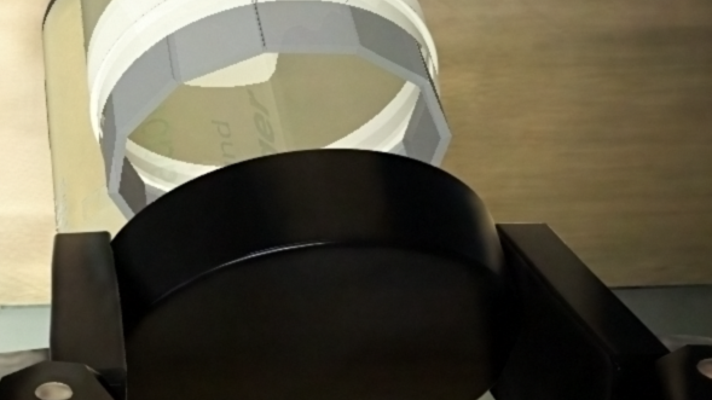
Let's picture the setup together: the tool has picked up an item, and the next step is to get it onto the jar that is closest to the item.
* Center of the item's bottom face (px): [294, 277]
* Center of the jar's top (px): [278, 165]
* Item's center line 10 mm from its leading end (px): [308, 345]
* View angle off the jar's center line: 51°
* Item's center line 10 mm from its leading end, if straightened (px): [308, 345]
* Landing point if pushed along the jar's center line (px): [276, 197]

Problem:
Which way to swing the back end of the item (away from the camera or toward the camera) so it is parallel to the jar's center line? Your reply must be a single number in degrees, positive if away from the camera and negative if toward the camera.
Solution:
0

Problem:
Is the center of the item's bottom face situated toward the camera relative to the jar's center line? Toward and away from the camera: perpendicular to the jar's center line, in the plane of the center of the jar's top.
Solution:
No
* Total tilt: 1°
